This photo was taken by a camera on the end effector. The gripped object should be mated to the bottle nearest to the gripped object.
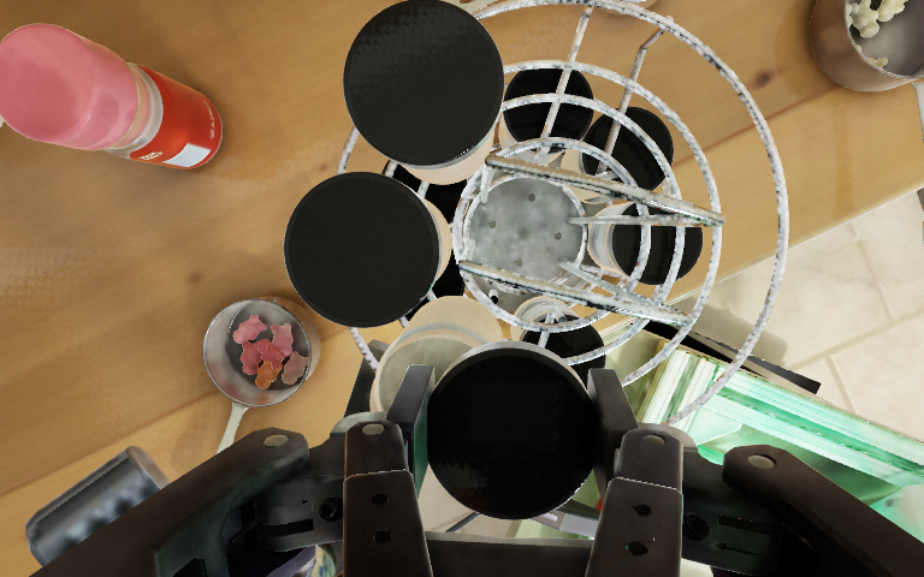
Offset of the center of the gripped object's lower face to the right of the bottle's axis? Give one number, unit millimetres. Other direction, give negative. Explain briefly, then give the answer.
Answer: Leading end at (510, 421), bottle at (441, 392)
Gap along the axis ≈ 23.3 mm
Pushed straight on, it lands at (506, 396)
Its miss has a component of 65.6 px to the right
Scale that way ≈ 3.18 px/mm
Offset = 65.6 / 3.18 = 20.6 mm
So: 20.6
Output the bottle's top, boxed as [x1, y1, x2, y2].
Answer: [382, 333, 500, 449]
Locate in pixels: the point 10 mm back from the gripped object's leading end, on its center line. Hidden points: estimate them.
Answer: (509, 433)
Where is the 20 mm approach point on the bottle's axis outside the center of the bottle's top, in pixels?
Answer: (436, 412)
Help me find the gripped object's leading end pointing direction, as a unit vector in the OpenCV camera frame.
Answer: [0.10, -0.07, 0.99]
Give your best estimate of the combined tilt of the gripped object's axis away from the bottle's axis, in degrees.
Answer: 4°
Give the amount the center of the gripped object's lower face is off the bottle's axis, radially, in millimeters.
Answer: 20.7 mm
